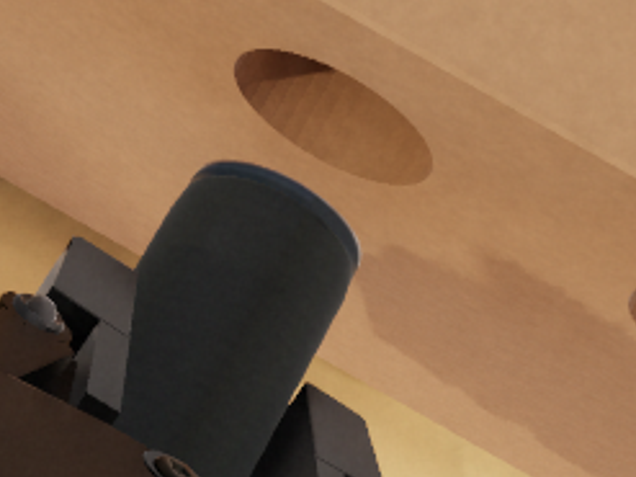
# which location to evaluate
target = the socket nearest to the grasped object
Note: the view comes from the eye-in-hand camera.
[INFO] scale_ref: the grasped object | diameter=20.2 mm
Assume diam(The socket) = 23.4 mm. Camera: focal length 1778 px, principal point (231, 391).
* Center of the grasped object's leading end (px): (276, 219)
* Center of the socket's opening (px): (332, 119)
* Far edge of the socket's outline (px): (311, 155)
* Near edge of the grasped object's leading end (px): (299, 181)
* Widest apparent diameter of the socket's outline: 225 px
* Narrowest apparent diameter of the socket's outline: 87 px
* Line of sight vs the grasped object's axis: 64 deg
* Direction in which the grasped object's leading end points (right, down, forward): [0.45, -0.82, 0.36]
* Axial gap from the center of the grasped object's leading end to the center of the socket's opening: 11.7 mm
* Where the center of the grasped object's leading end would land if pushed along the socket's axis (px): (329, 128)
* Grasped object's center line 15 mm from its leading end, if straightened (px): (206, 341)

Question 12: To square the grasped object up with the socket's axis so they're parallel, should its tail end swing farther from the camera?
Yes

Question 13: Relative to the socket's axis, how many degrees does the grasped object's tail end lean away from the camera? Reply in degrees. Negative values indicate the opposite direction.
-8

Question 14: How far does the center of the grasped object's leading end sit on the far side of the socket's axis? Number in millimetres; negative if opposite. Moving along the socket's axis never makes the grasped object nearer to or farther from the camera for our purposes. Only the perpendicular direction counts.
+2.3

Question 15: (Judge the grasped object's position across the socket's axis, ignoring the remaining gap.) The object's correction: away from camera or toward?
Toward the camera.
